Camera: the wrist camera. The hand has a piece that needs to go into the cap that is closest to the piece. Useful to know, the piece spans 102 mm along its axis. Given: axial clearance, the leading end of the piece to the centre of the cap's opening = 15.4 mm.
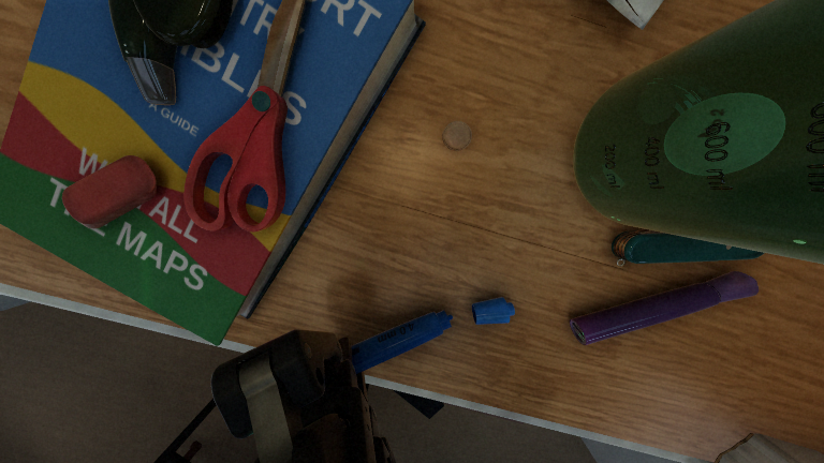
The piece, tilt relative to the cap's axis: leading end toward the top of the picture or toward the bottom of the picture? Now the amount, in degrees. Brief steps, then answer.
Leading end at x=452, y=316
50 mm back along its center line: x=386, y=345
If it were straight, that would be at x=382, y=325
The difference has a component of 19.9 px toward the bottom of the picture
At about 1.53 px/mm, that's 19.9 / 1.53 = 13.0 mm
Its rear end leans asin(13.0 / 50) = 15° that way, so its leading end points toward the top of the picture
Answer: 15° up
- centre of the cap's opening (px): x=474, y=313
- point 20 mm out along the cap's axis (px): x=446, y=317
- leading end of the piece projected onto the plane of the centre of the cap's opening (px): x=474, y=313
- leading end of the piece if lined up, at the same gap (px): x=452, y=316
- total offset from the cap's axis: 2.3 mm
